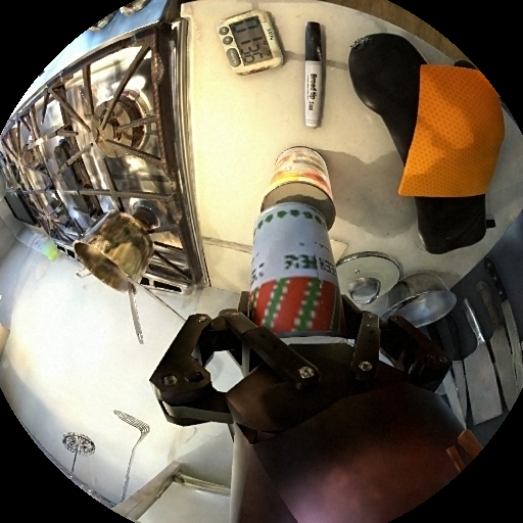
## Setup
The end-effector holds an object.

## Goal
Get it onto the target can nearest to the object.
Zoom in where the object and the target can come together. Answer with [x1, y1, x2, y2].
[120, 100, 380, 360]
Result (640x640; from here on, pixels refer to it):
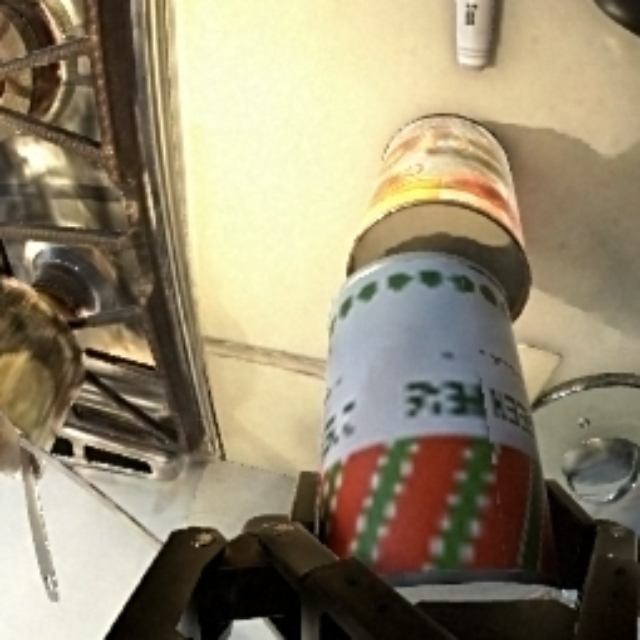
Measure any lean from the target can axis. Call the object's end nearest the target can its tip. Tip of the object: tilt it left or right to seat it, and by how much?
Right by 9°
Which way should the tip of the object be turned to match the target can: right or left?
Right
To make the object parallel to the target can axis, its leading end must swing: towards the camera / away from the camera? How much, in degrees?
Away, 5°
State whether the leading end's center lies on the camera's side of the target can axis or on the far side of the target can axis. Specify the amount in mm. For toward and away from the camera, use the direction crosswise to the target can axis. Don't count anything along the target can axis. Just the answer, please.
Far side, 14.6 mm
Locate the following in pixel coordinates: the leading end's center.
(419, 322)
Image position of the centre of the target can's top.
(438, 284)
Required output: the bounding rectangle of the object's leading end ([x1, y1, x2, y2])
[328, 250, 508, 377]
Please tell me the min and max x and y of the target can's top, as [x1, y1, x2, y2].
[346, 200, 531, 351]
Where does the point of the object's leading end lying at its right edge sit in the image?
(507, 323)
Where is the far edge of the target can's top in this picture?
(430, 350)
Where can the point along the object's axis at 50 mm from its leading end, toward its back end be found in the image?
(427, 428)
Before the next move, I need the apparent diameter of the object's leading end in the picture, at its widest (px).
182 px
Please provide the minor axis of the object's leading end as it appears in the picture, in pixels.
126 px
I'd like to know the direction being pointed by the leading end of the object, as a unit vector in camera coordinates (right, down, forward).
[0.03, -0.82, 0.57]
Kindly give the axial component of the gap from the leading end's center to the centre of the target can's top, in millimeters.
8.1 mm
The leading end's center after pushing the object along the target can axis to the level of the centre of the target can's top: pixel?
(420, 310)
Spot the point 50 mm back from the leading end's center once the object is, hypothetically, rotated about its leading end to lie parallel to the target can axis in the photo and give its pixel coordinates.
(405, 420)
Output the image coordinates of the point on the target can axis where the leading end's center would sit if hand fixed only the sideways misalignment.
(437, 296)
